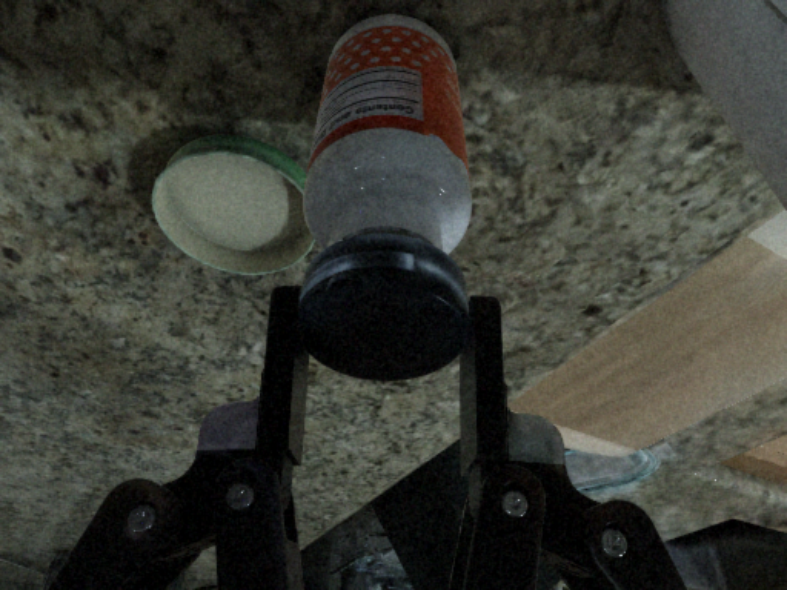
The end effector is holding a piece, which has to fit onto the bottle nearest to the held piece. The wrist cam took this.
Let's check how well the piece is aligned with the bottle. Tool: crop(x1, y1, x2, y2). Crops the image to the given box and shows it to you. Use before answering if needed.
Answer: crop(220, 170, 500, 450)
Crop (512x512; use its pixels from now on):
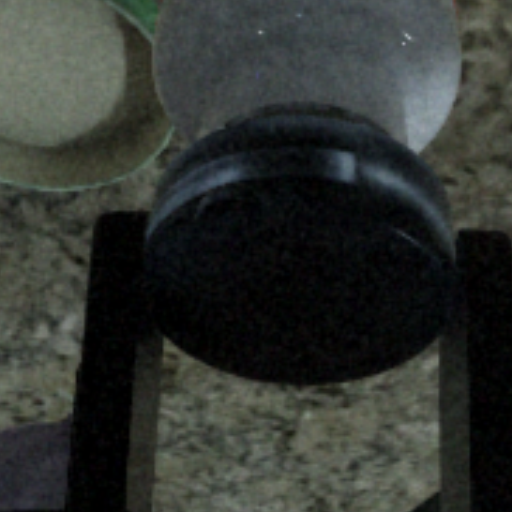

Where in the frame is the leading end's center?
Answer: (301, 221)

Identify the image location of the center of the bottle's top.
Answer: (302, 181)

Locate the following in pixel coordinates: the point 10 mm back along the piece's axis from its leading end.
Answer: (298, 281)

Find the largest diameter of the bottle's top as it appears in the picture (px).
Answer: 215 px

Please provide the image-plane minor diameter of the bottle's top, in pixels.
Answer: 147 px

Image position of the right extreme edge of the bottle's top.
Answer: (410, 185)

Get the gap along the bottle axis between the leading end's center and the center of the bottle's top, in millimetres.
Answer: 13.7 mm

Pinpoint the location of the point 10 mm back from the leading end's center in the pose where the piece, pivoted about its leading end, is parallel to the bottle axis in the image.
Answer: (299, 280)

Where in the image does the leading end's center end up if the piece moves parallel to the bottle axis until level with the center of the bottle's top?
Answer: (304, 149)

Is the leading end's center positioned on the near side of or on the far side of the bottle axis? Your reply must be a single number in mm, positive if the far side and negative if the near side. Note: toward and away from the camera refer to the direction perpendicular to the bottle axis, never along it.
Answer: -6.6

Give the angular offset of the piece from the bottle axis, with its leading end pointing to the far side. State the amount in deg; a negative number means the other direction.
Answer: -1
